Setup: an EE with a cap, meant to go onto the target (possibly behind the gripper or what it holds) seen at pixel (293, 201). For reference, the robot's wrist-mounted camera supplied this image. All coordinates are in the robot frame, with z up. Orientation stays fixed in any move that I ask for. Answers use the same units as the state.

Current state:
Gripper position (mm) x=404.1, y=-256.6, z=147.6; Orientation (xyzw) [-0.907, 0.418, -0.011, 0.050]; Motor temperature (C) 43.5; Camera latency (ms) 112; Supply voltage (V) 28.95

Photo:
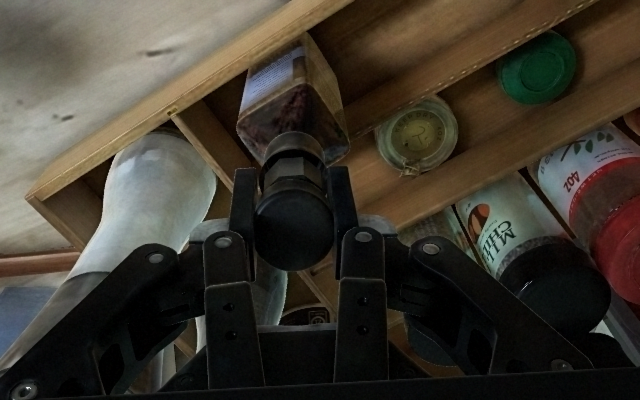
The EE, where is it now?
x=404.1, y=-256.6, z=147.6
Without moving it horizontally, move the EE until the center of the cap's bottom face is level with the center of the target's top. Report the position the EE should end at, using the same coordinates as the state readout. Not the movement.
x=404.1, y=-256.6, z=141.7
